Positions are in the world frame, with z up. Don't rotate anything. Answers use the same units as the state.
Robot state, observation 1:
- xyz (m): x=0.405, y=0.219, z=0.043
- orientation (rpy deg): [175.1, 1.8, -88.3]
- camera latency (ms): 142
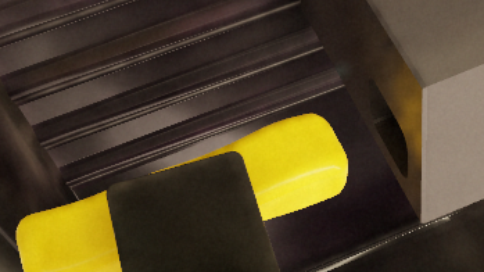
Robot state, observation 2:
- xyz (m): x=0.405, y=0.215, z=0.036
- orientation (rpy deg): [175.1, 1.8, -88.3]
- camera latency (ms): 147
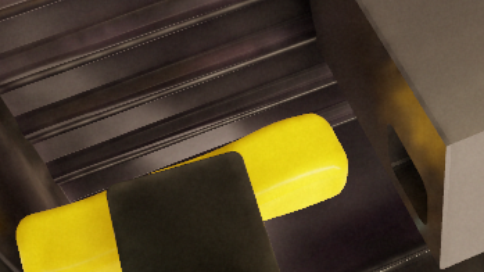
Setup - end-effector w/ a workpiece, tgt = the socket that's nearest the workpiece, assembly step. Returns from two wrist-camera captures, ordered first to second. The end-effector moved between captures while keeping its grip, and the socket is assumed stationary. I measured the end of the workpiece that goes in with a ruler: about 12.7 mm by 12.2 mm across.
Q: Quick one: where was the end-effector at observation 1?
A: x=0.405, y=0.219, z=0.043
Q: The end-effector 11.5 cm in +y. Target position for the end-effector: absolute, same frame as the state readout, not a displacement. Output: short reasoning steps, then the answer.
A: Now at x=0.405, y=0.215, z=0.036
Move by x=0.000, y=0.115, z=0.000
x: 0.405 + 0.000 = 0.405
y: 0.215 + 0.115 = 0.330
z: 0.036 + 0.000 = 0.036
Answer: x=0.405, y=0.330, z=0.036
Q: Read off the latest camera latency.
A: 147 ms
